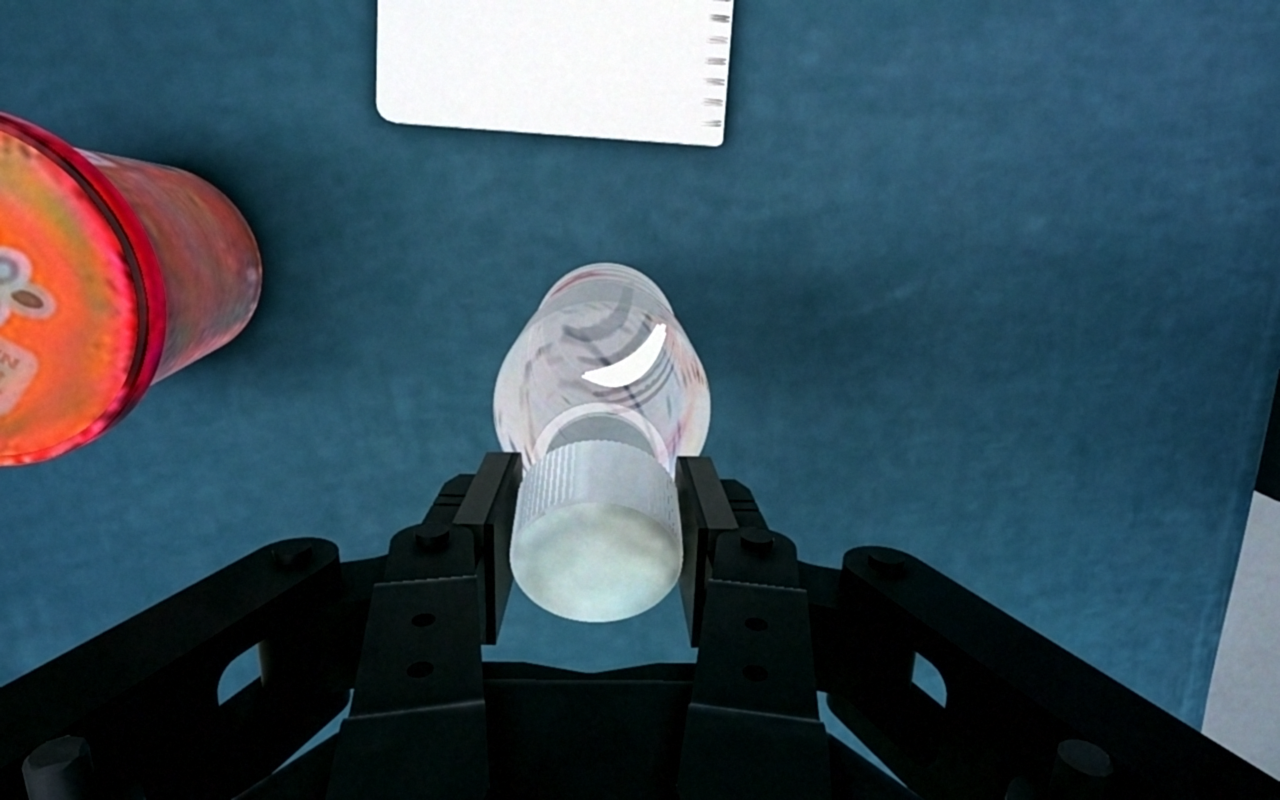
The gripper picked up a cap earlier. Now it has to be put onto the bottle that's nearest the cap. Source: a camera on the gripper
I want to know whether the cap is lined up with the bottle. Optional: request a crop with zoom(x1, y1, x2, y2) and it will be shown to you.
zoom(460, 290, 790, 620)
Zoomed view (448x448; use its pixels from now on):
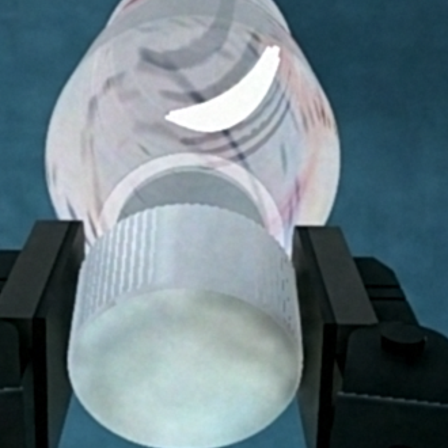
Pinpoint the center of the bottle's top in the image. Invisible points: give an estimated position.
(190, 244)
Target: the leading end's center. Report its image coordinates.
(188, 289)
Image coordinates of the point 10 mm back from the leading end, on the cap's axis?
(186, 336)
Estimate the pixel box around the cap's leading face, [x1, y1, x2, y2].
[78, 201, 296, 367]
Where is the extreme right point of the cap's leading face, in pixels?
(296, 292)
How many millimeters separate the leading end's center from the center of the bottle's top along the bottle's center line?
20 mm
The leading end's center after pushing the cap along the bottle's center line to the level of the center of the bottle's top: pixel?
(189, 243)
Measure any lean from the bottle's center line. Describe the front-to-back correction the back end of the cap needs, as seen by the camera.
Leaning toward the camera
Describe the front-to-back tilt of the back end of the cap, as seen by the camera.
Leaning away from the camera
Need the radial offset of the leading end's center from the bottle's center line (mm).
0
